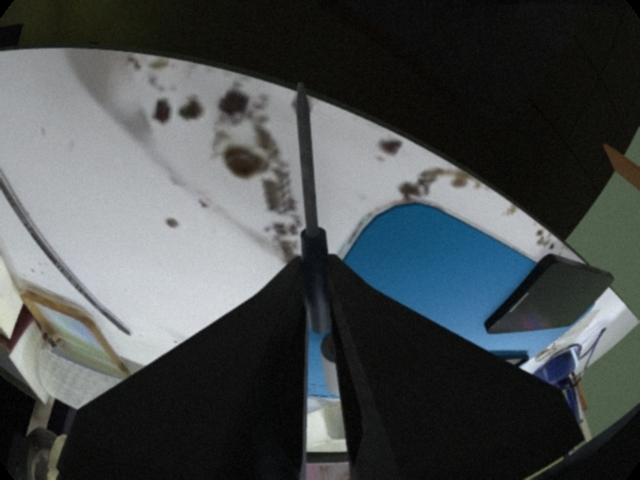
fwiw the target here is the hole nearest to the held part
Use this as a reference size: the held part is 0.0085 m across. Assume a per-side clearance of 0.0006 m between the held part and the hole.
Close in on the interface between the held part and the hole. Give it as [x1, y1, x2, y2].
[250, 270, 360, 380]
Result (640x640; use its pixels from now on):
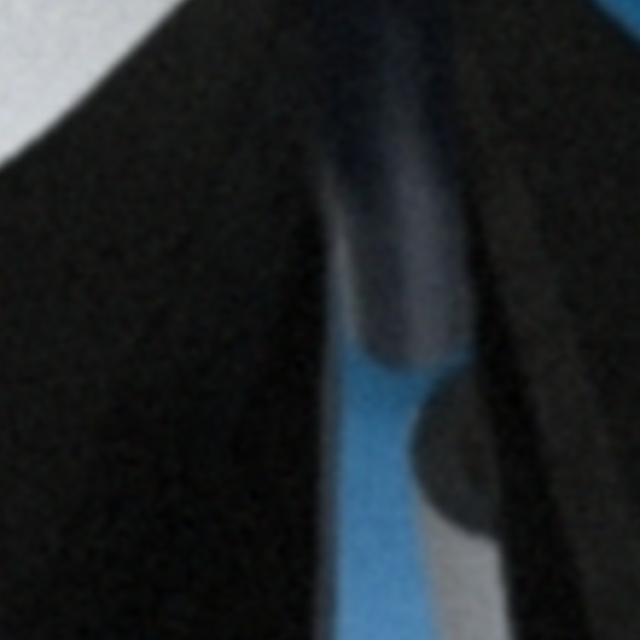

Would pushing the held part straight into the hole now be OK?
Not yet. Shift the held part 7 mm right and 4 mm to the near side. Then push it straight in.
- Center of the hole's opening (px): x=523, y=443
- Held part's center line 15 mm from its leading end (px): x=400, y=198
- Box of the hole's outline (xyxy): [455, 386, 590, 502]
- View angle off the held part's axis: 33 degrees
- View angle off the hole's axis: 27 degrees
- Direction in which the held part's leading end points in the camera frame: [0.05, 0.78, 0.62]
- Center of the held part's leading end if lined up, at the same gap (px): x=521, y=369
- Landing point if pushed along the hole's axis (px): x=421, y=405
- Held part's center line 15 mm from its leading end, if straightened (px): x=395, y=203
